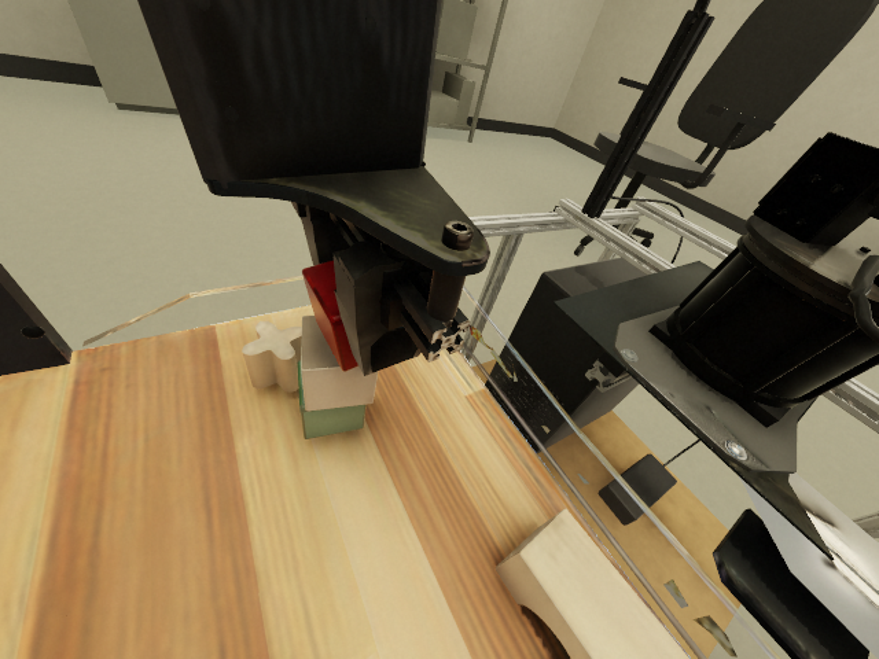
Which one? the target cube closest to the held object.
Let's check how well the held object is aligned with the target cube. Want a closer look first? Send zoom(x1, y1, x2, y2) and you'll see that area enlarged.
zoom(270, 220, 470, 420)
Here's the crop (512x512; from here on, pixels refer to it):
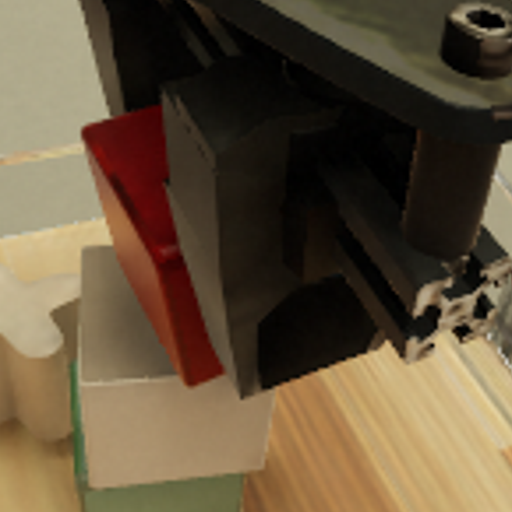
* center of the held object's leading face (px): (243, 290)
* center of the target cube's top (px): (177, 303)
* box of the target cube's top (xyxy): [76, 238, 282, 385]
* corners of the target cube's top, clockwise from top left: (79, 242), (257, 238), (282, 369), (76, 385)
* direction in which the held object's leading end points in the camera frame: [-0.09, 0.65, 0.75]
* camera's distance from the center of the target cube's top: 14.1 cm
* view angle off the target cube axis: 44°
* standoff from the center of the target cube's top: 5.4 mm
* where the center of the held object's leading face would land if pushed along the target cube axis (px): (241, 313)
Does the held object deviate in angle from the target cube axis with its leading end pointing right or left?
right
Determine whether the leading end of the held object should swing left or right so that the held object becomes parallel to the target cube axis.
left
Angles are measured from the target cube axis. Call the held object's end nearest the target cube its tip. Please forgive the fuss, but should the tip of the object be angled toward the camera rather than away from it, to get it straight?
Yes
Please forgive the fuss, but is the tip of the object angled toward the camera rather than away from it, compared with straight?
No
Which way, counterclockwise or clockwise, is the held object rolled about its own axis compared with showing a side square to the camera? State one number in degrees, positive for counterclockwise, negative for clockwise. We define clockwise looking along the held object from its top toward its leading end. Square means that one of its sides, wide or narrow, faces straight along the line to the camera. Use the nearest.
18
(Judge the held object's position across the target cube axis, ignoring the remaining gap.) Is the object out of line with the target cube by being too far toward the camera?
Yes
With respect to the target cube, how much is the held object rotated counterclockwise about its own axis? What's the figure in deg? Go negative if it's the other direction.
17
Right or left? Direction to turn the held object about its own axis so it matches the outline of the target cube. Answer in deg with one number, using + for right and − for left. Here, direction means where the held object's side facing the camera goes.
-17
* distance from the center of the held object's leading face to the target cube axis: 10.3 mm
